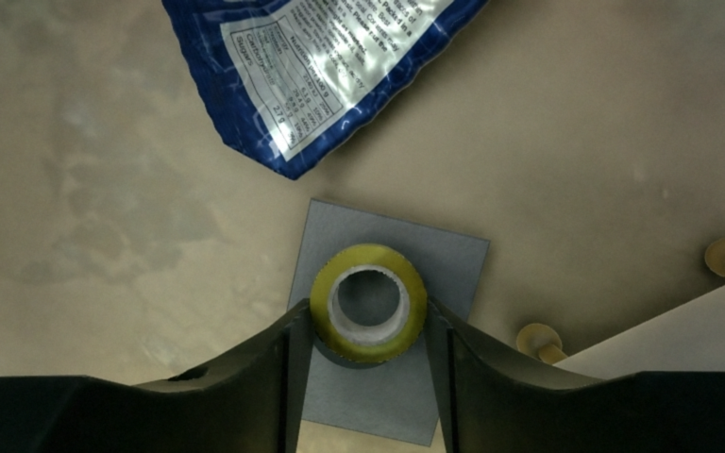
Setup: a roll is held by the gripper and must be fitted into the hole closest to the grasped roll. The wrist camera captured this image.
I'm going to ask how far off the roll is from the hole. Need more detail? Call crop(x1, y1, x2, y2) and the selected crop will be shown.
crop(230, 150, 490, 410)
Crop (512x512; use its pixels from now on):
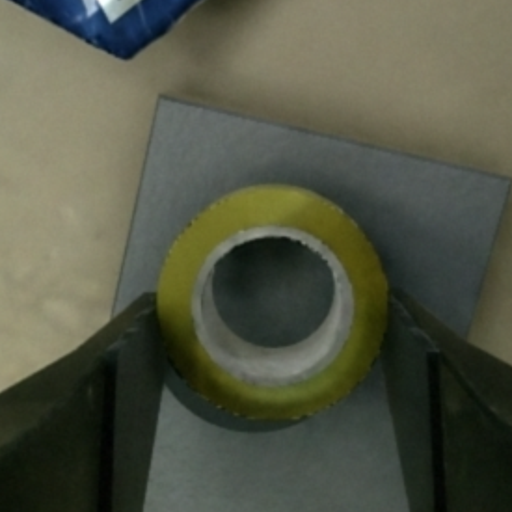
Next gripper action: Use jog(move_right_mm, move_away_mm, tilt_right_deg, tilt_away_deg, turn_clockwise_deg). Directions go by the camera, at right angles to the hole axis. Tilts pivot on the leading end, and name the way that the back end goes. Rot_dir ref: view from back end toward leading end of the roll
jog(-4.7, 16.8, 2, 6, 0)
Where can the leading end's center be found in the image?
(273, 286)
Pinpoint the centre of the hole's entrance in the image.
(254, 335)
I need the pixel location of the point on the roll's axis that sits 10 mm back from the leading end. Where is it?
(272, 297)
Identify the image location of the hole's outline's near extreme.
(253, 234)
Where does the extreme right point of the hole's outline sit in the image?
(358, 334)
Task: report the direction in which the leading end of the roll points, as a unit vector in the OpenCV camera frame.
[0.03, -0.02, 1.00]
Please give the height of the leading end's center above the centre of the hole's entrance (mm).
10.8
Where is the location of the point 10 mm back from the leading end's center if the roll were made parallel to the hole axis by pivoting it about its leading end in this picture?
(273, 302)
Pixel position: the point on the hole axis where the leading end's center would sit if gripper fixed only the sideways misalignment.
(254, 354)
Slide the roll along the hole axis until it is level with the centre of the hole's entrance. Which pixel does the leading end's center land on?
(272, 272)
